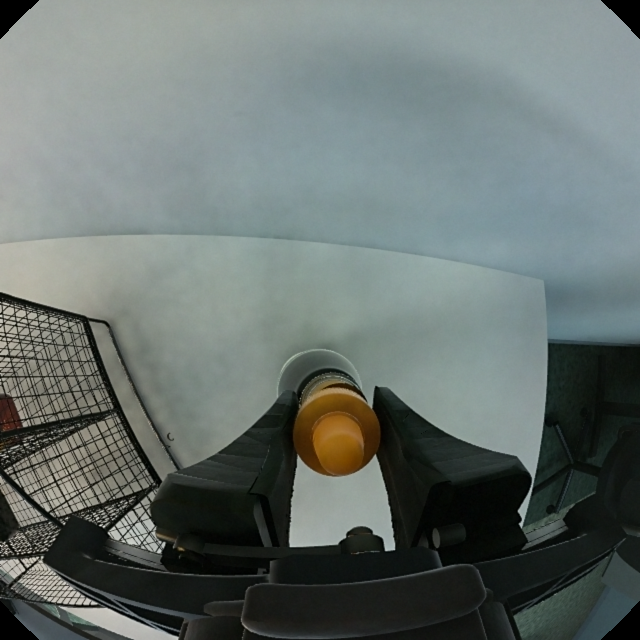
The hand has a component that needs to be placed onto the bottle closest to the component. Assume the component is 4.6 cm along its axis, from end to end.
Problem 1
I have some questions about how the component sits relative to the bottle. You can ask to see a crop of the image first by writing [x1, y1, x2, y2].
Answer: [260, 340, 420, 500]
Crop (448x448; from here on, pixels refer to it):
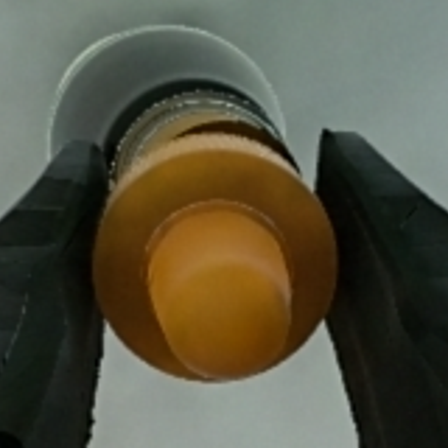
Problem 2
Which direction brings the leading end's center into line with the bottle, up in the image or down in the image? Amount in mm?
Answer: 4.5 mm up
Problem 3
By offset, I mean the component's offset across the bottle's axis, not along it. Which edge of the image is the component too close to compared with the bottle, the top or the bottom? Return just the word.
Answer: bottom
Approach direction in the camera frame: [-0.12, 0.11, 0.99]
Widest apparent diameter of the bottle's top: 169 px
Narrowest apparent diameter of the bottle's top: 158 px
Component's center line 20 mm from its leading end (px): (217, 273)
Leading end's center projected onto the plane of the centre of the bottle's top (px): (203, 232)
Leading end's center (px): (210, 242)
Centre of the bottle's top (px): (222, 203)
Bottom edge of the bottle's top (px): (222, 284)
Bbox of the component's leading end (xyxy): [99, 133, 320, 345]
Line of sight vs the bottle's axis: 16°
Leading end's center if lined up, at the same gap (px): (230, 211)
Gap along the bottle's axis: 6.0 mm
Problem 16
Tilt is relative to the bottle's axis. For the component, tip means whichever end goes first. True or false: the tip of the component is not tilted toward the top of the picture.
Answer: True
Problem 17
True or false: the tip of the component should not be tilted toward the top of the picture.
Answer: False
